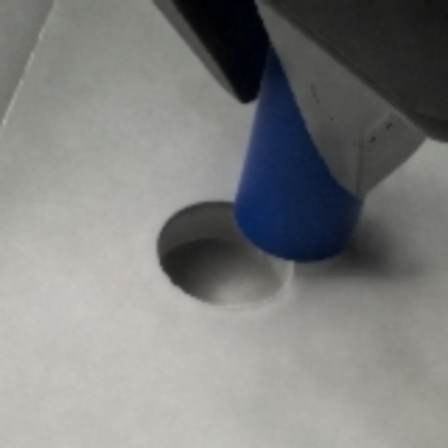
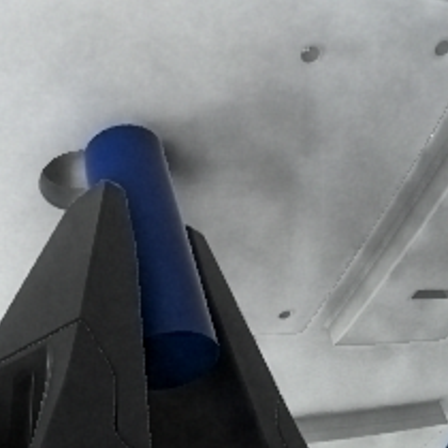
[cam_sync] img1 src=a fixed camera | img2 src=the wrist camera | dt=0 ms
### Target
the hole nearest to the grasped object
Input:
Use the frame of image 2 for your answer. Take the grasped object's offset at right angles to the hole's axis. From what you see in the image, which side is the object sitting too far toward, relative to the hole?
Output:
The right
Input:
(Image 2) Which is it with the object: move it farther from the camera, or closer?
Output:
Move it farther from the camera, 6.2 mm.
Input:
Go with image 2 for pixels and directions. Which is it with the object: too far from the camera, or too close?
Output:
Too close to the camera, 6.2 mm.
